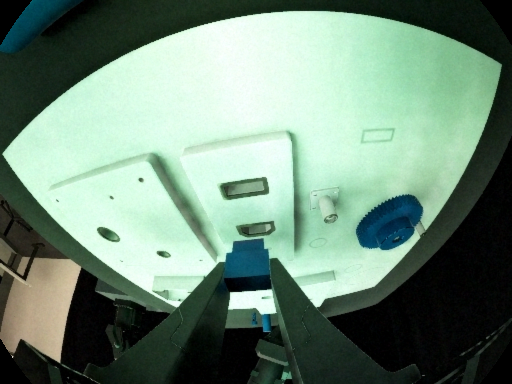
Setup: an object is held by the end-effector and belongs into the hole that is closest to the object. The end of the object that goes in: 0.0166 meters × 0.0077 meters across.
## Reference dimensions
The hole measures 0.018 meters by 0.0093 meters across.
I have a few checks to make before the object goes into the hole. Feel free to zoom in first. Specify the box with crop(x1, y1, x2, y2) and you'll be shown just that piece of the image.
crop(180, 190, 300, 310)
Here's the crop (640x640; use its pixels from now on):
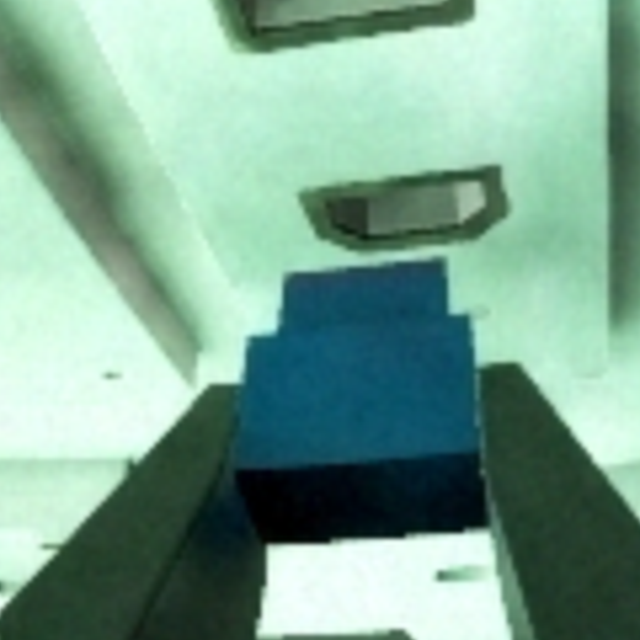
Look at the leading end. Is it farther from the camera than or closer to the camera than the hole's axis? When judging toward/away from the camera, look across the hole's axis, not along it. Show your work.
Leading end at (370, 293), hole at (406, 214)
Gap along the axis ≈ 16.1 mm
Pushed straight in, it lands at (366, 167)
Its miss has a component of 48.4 px closer to the camera
Scale that way ≈ 4.97 px/mm
Offset = 48.4 / 4.97 = 9.7 mm
Answer: closer
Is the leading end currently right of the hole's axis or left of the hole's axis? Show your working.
Leading end at (370, 293), hole at (406, 214)
Gap along the axis ≈ 16.1 mm
Pushed straight in, it lands at (366, 167)
Its miss has a component of 37.4 px left
Scale that way ≈ 8.69 px/mm
Offset = 37.4 / 8.69 = 4.3 mm
Answer: left
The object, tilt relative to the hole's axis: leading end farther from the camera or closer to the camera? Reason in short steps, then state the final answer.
If it were straight, the object would be seen about 60° from end-on
It's seen about 43° from end-on
Its back end leans 60 - 43 = 17° closer to the camera, so its leading end points farther from the camera
Answer: farther
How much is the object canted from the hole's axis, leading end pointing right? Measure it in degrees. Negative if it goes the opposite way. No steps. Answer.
2
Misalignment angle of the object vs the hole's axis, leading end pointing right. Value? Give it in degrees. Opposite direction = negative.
2
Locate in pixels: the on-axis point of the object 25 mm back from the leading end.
(365, 487)
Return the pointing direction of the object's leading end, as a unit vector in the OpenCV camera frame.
[-0.01, -0.47, 0.88]
